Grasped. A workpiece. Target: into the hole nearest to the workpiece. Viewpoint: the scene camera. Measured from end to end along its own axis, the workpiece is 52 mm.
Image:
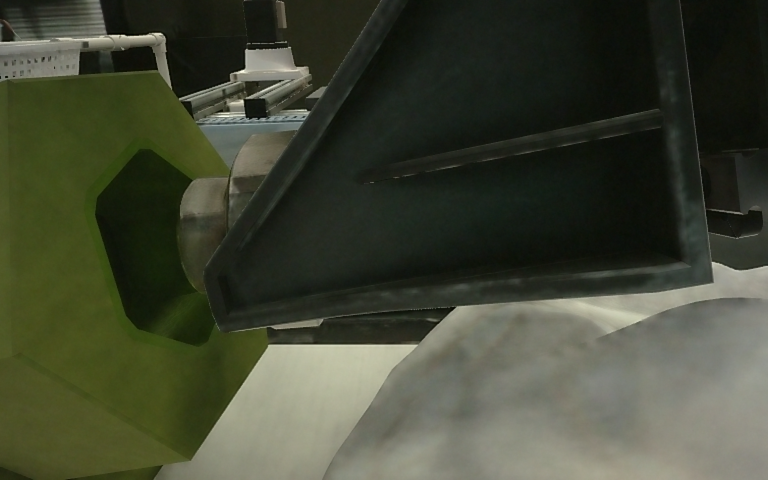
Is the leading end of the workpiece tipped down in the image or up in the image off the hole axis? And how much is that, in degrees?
8.8° up

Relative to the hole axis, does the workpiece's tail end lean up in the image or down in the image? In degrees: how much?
8.8° down

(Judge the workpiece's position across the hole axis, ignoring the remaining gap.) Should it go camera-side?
Yes.

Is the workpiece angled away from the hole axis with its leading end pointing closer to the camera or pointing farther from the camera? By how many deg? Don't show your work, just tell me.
7.9° closer

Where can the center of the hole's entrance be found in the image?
[174, 248]

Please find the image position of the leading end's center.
[201, 239]

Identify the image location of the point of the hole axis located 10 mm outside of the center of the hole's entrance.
[214, 238]

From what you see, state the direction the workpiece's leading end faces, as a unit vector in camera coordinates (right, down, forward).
[-0.99, 0.09, 0.08]

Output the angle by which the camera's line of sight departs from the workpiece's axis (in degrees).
66.6

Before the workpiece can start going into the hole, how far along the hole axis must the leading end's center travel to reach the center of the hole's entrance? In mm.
4.6 mm

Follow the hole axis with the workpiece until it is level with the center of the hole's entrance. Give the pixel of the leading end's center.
[183, 243]
